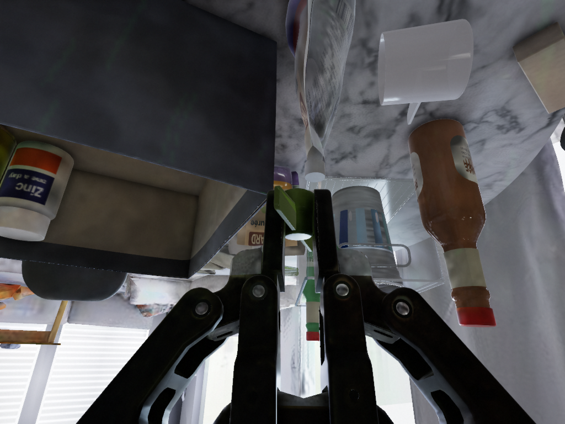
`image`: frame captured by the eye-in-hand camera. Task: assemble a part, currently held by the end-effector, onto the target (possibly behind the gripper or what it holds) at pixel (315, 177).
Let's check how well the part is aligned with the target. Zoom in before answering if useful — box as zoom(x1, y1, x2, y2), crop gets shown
zoom(240, 140, 350, 250)
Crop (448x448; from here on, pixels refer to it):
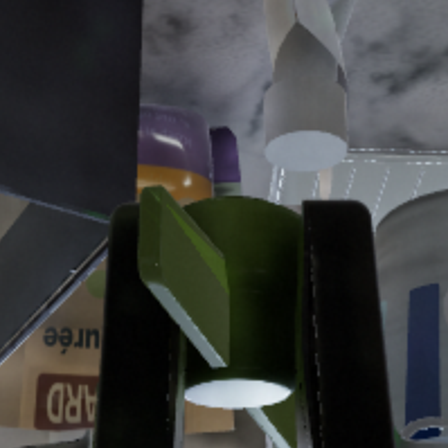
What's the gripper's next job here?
Move the part 8.6 mm right and 3.9 mm away from the camera. Then push it straight on.
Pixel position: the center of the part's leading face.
(231, 219)
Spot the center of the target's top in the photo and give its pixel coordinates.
(306, 152)
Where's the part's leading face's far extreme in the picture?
(233, 249)
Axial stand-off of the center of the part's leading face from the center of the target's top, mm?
10.7 mm
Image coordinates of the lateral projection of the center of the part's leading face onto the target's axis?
(307, 234)
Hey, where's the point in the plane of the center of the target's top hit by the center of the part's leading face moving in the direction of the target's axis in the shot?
(232, 136)
